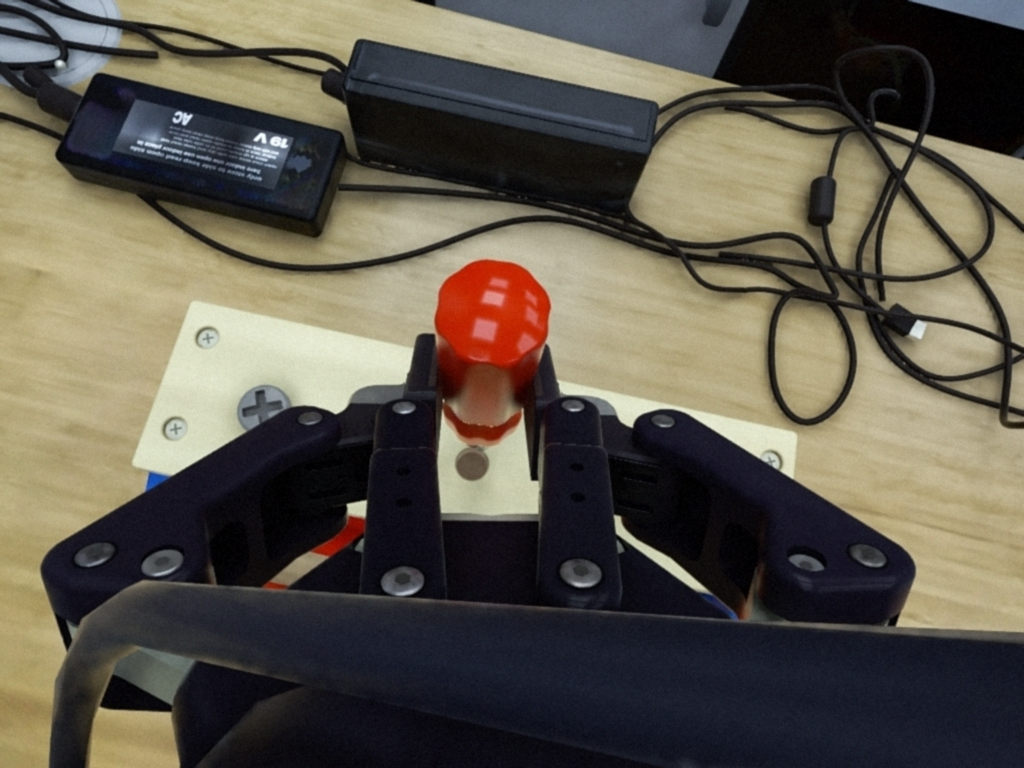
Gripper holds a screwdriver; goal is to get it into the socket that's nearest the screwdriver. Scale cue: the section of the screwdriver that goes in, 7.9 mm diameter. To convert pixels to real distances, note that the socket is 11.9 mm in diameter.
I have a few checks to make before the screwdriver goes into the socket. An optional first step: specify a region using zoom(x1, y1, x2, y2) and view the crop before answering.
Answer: zoom(380, 400, 510, 530)
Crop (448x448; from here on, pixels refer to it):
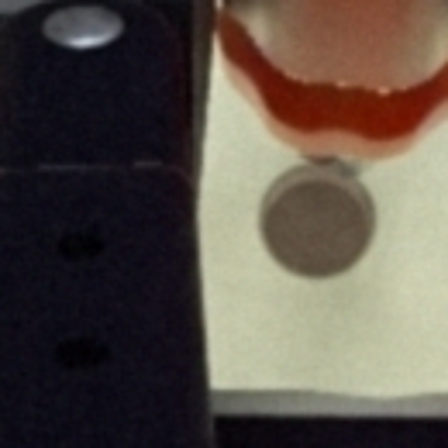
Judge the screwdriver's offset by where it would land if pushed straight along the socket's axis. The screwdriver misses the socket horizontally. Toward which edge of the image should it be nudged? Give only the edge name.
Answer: left
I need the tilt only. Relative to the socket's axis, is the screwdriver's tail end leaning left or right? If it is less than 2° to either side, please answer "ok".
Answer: ok
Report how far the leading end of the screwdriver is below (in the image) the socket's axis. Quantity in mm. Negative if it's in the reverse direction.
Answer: -7.1
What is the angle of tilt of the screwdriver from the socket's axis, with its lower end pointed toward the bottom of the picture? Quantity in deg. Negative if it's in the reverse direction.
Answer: +1
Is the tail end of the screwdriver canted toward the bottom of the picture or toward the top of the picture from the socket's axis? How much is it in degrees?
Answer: 1° up
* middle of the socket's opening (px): [317, 220]
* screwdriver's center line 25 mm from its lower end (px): [346, 100]
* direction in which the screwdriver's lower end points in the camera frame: [-0.07, 0.30, 0.95]
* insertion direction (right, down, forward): [-0.07, 0.28, 0.96]
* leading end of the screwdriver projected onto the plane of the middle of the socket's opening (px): [340, 157]
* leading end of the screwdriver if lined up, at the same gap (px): [317, 216]
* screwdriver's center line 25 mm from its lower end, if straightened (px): [346, 104]
